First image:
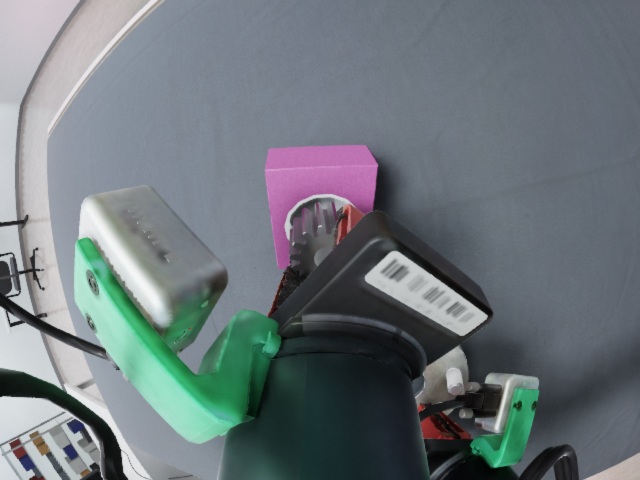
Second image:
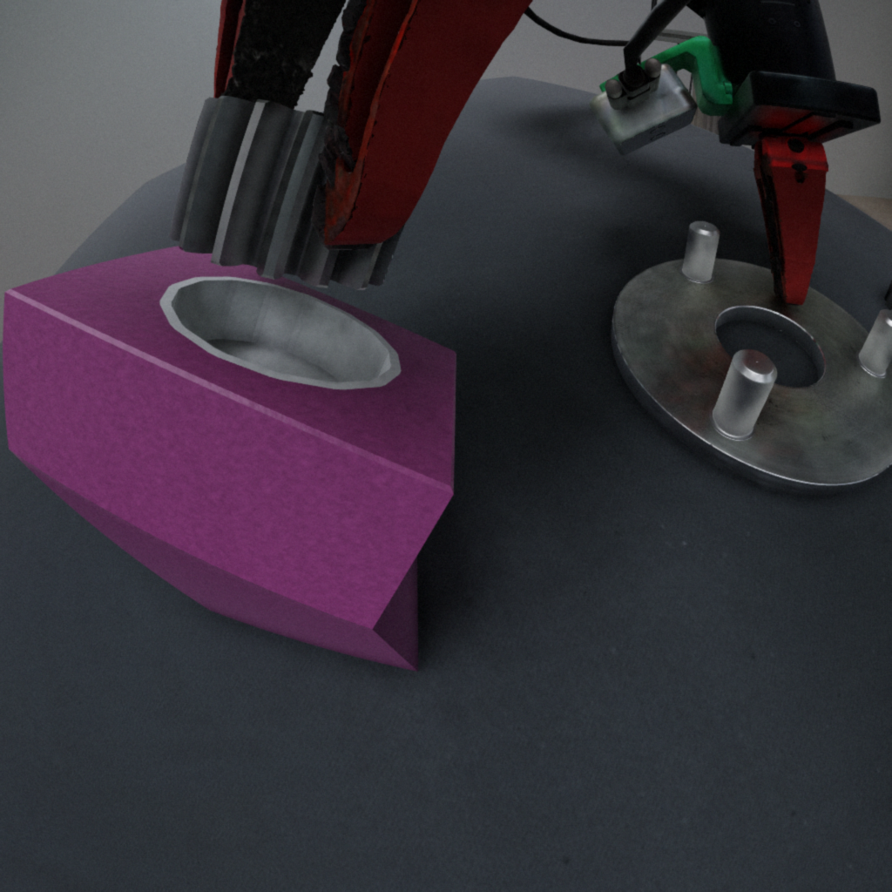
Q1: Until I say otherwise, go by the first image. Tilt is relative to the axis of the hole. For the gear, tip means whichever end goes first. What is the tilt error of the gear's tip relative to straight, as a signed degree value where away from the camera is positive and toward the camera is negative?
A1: +4°

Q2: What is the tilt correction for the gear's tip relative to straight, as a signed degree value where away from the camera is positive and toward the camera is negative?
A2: -4°

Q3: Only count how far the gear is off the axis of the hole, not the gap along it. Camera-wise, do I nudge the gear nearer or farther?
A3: farther

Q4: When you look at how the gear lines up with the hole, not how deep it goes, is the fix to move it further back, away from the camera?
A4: Yes
